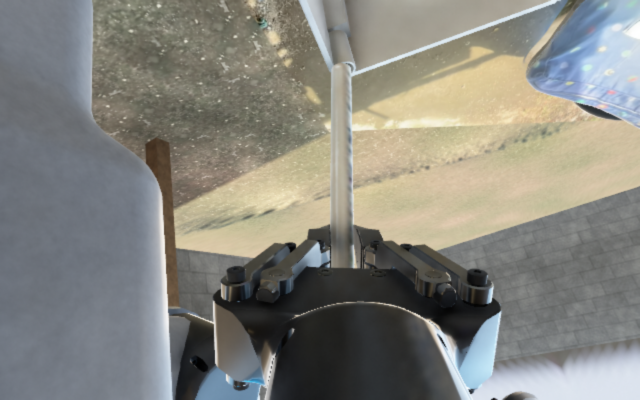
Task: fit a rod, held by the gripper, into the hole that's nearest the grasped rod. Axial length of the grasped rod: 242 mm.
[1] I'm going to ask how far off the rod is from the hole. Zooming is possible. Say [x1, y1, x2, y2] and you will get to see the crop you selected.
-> [280, 30, 380, 130]
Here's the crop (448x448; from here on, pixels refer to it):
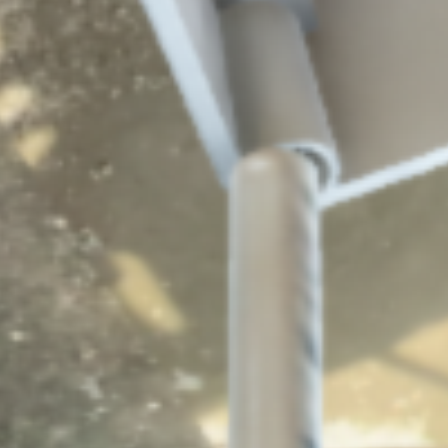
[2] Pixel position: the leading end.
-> (273, 177)
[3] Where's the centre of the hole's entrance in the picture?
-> (285, 181)
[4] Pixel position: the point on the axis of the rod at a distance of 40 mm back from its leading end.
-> (274, 390)
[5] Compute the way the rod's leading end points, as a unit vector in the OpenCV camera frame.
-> [0.02, -0.93, 0.36]
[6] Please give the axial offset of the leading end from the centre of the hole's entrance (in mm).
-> 3.4 mm
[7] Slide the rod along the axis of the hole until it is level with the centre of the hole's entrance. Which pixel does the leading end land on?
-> (269, 160)
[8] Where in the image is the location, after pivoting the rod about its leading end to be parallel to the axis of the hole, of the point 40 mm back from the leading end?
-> (330, 385)
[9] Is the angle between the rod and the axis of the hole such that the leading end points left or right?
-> Right
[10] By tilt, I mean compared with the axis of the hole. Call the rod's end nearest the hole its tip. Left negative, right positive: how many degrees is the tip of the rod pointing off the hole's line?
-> 12°
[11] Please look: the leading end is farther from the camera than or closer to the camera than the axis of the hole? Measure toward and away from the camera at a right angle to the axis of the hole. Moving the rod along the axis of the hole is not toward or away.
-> Closer
